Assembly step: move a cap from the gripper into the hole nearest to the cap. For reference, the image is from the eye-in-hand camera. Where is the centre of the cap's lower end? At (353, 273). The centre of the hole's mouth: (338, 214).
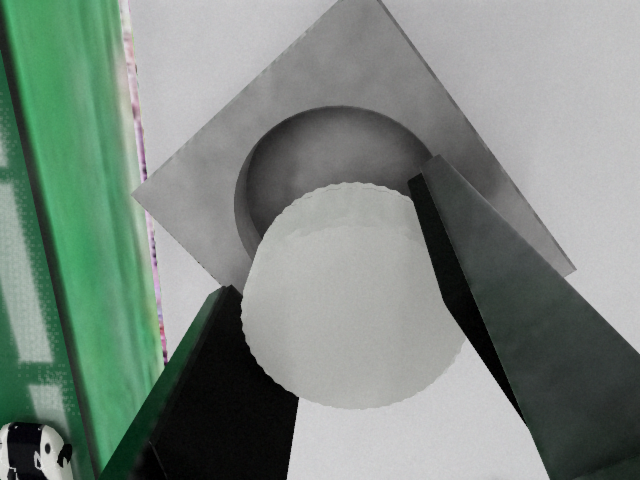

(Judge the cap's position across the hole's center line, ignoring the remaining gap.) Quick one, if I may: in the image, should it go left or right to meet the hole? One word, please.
left

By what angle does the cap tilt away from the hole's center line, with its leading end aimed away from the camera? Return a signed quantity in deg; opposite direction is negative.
0

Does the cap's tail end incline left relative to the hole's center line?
No

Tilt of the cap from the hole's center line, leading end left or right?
Left

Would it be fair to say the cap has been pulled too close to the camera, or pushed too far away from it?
pushed

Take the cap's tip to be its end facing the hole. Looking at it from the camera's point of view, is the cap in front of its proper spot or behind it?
behind

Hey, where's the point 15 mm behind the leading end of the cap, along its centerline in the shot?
(353, 314)

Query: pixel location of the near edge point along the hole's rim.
(348, 105)

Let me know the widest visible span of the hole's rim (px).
214 px

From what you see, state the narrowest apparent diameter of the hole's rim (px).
200 px

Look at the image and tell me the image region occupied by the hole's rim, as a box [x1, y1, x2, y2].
[233, 105, 447, 306]

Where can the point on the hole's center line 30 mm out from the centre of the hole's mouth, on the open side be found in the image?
(327, 287)

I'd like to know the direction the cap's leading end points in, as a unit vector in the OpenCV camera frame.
[0.06, -0.41, 0.91]

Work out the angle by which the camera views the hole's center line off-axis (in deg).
21 degrees

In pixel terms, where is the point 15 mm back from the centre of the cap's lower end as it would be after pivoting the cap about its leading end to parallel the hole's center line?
(350, 313)

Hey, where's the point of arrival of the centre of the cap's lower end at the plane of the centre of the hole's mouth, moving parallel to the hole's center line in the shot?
(353, 263)
